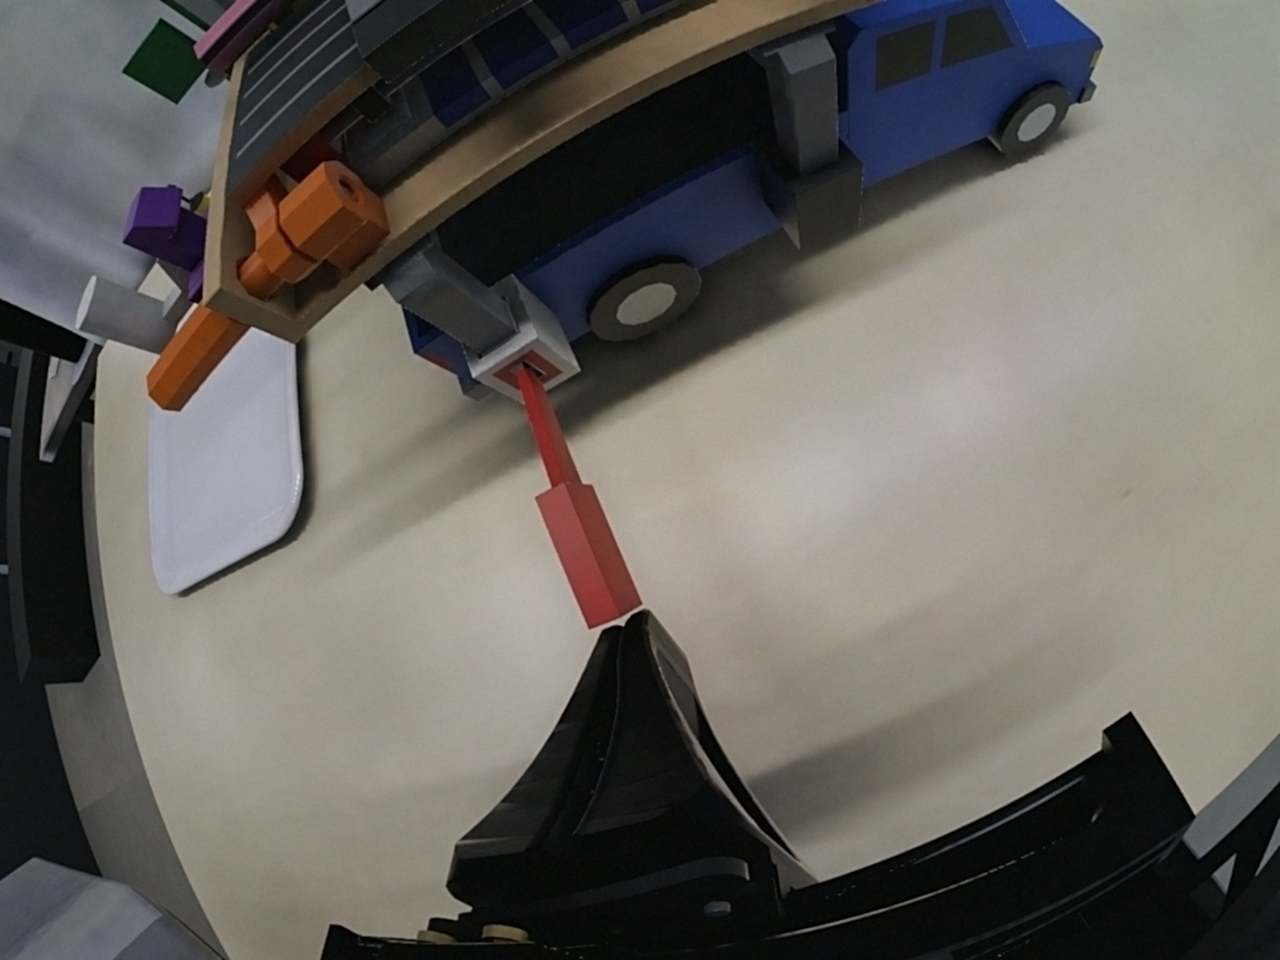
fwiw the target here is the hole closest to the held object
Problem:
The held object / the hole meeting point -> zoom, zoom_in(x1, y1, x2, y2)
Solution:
zoom_in(460, 340, 610, 490)
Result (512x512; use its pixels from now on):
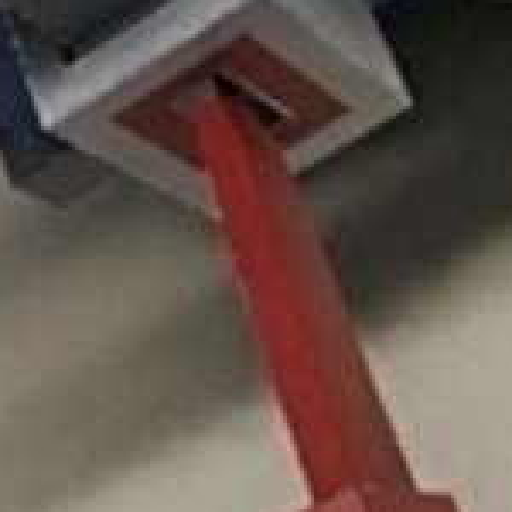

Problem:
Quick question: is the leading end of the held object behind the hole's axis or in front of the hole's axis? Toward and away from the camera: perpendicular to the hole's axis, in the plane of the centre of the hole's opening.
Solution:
In front
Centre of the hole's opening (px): (235, 113)

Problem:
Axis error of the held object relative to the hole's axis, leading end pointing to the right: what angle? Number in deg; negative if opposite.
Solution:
-1

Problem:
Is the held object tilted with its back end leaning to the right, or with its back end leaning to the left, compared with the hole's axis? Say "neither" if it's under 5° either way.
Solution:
neither
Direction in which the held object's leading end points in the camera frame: [-0.39, -0.91, 0.16]
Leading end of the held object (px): (222, 105)

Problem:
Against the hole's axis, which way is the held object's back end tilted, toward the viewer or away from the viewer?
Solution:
Away

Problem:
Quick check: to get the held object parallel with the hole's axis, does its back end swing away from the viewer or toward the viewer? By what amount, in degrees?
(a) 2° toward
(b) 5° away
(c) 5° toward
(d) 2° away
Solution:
c
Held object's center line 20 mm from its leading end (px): (306, 319)
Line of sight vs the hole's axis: 61°

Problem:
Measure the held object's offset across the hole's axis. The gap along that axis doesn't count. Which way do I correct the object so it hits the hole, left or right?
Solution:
right

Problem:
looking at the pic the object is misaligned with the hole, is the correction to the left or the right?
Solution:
to the right
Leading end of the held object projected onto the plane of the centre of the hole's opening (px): (213, 82)
